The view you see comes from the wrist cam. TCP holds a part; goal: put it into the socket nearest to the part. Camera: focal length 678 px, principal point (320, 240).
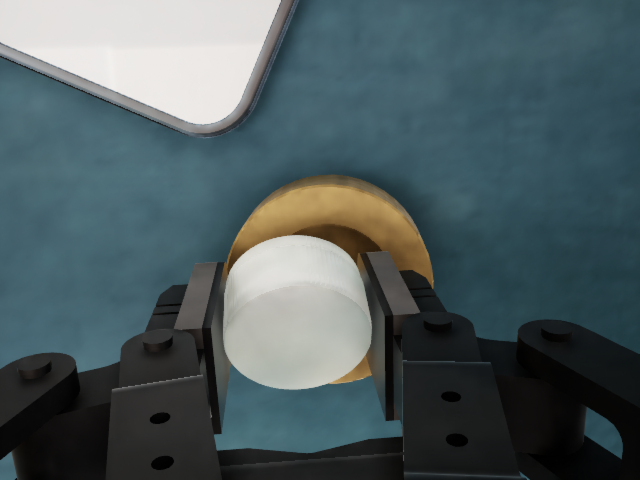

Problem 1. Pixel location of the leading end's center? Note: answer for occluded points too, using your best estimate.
(293, 288)
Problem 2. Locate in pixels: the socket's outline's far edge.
(318, 349)
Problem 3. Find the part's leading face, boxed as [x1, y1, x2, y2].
[225, 234, 360, 336]
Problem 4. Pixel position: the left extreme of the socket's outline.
(263, 278)
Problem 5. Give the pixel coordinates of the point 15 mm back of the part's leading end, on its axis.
(298, 336)
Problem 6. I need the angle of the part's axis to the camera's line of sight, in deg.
42°
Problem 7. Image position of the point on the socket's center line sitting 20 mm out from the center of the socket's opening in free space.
(325, 317)
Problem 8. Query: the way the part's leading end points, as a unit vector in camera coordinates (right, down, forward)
[-0.09, -0.61, 0.79]
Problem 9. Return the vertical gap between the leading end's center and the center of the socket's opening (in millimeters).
13.1 mm
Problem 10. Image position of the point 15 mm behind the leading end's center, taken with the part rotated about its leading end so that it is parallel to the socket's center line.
(288, 311)
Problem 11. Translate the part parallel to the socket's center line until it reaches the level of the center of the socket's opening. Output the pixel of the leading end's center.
(297, 271)
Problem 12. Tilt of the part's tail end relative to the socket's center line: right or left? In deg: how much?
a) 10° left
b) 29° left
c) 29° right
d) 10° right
d
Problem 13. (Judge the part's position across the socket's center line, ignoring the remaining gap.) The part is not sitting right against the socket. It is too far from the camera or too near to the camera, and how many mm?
Too near to the camera, by 3.0 mm.
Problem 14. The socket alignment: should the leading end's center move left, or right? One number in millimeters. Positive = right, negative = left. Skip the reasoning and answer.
8.0
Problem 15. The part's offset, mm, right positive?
-8.0 mm
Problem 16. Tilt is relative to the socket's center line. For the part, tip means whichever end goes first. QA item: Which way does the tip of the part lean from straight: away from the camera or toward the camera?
The tip leans 22° toward the camera.
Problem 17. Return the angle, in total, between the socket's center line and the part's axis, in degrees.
24°
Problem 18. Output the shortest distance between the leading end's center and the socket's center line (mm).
8.6 mm
